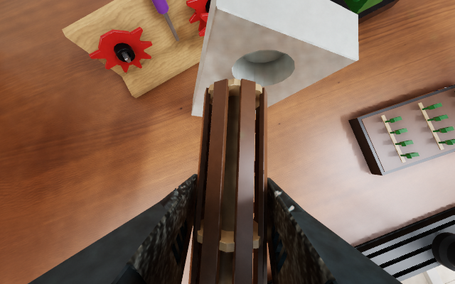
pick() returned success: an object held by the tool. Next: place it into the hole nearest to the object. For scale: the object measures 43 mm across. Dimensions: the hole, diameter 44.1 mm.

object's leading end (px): (235, 96)
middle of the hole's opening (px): (261, 71)
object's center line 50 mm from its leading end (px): (232, 168)
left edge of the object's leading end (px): (205, 97)
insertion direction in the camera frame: [0.07, -0.99, 0.09]
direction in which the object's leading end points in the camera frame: [0.05, -0.98, 0.17]
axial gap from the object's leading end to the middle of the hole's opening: 21.6 mm
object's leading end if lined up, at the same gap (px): (260, 100)
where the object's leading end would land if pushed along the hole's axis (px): (237, 68)
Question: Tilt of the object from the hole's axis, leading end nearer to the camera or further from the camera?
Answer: further
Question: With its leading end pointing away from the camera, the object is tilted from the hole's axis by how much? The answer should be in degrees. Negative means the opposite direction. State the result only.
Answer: +5
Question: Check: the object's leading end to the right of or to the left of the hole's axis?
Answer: left
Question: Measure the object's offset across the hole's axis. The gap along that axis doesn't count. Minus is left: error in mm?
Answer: -17.9 mm
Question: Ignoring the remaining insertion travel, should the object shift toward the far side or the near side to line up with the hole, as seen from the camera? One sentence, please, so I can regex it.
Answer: It should shift toward the far side.
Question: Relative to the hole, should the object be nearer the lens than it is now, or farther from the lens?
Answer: Farther
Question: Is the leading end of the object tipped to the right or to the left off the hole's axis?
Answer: left
